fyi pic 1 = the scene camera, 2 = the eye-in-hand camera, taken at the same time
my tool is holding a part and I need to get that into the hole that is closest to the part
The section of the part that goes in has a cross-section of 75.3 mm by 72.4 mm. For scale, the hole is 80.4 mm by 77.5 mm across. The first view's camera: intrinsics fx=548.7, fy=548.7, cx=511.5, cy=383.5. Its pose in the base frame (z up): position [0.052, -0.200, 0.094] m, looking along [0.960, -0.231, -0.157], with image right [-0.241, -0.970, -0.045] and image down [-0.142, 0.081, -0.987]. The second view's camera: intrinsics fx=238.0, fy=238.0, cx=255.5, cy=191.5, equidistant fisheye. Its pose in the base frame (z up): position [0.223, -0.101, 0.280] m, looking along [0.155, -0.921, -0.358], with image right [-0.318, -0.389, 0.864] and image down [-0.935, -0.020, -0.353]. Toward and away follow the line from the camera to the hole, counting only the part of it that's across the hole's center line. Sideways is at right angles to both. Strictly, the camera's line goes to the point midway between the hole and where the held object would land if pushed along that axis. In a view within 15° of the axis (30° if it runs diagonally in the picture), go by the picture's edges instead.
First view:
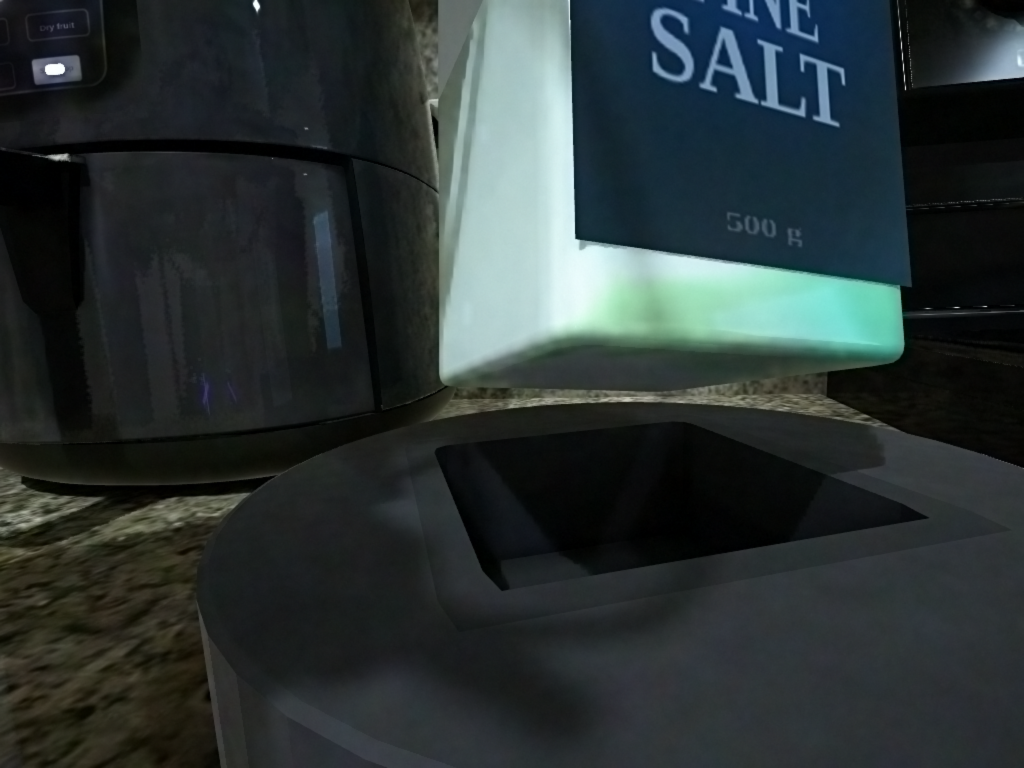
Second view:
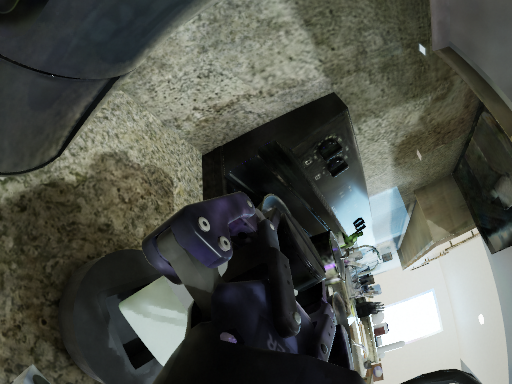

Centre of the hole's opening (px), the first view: (623, 473)
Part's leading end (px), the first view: (634, 376)
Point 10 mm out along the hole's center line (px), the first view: (623, 429)
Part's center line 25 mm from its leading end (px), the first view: (631, 266)
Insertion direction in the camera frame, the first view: [0.05, 0.99, 0.16]
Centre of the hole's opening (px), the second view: (145, 323)
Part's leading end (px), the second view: (159, 320)
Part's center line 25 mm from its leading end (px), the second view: (174, 314)
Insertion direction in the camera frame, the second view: [-0.86, 0.35, 0.36]
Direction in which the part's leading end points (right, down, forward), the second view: [-0.80, 0.56, 0.22]
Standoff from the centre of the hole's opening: 2.1 cm
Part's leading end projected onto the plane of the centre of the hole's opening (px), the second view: (147, 320)
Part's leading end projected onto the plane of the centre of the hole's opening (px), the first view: (635, 469)

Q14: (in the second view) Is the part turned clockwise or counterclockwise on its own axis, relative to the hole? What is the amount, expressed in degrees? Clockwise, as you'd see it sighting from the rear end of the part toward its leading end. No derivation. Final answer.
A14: 8.2° counterclockwise

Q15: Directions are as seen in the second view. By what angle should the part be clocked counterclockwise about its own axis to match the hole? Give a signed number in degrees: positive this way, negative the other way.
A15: -8.2

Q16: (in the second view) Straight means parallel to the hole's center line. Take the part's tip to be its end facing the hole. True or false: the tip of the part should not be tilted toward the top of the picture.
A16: False

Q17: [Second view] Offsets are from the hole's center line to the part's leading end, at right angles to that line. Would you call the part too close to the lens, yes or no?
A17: No

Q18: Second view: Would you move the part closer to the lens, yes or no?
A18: Yes

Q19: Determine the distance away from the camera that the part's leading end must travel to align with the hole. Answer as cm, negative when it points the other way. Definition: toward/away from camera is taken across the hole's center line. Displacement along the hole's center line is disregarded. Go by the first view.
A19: -0.3

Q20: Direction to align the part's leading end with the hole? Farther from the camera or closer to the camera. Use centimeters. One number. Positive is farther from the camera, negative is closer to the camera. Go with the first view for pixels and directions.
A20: -0.3
